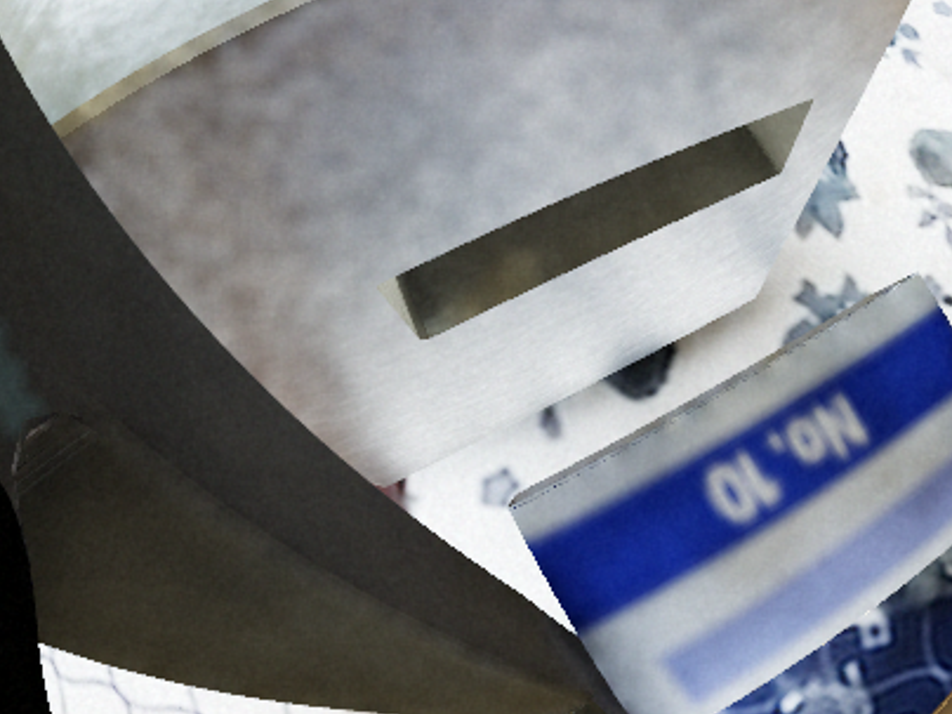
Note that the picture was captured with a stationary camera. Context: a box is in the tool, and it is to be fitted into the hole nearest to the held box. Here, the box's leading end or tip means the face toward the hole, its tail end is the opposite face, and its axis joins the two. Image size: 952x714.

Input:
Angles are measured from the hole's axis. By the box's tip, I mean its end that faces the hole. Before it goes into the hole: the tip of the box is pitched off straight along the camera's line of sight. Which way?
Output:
Toward the lens

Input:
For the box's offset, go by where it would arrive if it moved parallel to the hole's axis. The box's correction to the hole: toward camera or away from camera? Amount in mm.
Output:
Away from camera, 3 mm.
